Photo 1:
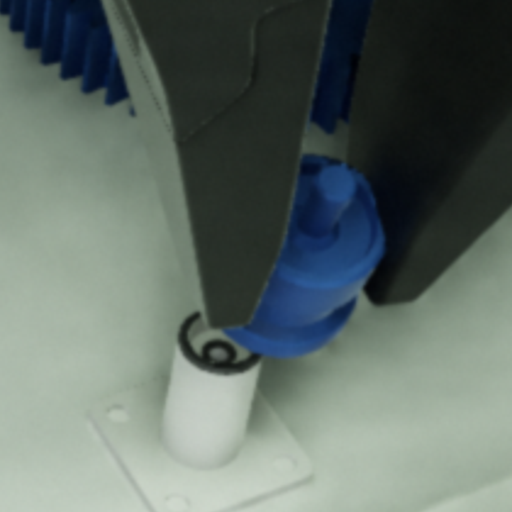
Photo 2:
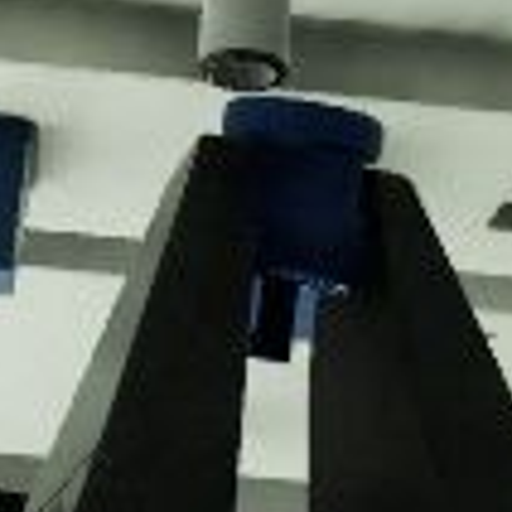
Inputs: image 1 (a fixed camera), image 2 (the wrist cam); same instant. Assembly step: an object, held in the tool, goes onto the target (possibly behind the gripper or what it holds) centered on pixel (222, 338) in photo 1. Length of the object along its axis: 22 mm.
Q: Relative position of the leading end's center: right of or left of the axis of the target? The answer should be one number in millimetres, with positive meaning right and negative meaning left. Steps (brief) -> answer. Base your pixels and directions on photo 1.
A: Leading end at (277, 290), target at (222, 338)
Gap along the axis ≈ 3.5 mm
Pushed straight on, it lands at (271, 314)
Its miss has a component of 42.9 px right
Scale that way ≈ 10.41 px/mm
Offset = 42.9 / 10.41 = 4.1 mm
Answer: 4.1
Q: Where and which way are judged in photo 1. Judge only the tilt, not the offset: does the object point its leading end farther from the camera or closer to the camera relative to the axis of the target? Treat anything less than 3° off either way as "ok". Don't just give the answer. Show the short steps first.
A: If it were straight, the object would be seen about 43° from end-on
It's seen about 29° from end-on
Its back end leans 43 - 29 = 14° closer to the camera, so its leading end points farther from the camera
Answer: Farther
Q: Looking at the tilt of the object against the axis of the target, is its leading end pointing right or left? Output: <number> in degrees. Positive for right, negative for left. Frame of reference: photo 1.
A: -7
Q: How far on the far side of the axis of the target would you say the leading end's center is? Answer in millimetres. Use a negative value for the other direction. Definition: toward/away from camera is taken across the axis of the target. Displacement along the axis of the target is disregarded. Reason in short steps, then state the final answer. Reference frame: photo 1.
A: Photo 1: leading end at (277, 290), target at (222, 338)
Photo 2: leading end at (305, 112), target at (242, 74)
Let g be the gap along the axis, d the offset away from photo 1's camera, and s the offset to the right in photo 1
s ≈ 4.1 mm
In photo 1 it looks 5.5 mm out along the axis: 0.66 g + 0.75 d - 0.01 s = 5.5
In photo 2 it looks 3.1 mm out along the axis: 0.9 g - 0.31 d + 0.31 s = 3.1
Solving: g = 3.5 mm, d = 4.3 mm
Answer: 4.3
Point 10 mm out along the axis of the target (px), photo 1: (237, 267)
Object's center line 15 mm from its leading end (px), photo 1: (314, 218)
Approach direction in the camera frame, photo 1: [-0.03, 0.59, 0.80]
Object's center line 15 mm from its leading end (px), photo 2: (280, 277)
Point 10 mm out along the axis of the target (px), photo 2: (236, 175)
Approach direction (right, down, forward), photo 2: [0.07, -0.87, 0.49]
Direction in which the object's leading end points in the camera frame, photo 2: [0.16, -0.96, 0.24]
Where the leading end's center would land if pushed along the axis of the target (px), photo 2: (306, 78)
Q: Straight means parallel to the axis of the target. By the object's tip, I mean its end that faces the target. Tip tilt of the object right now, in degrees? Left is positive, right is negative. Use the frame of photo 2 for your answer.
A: -6°
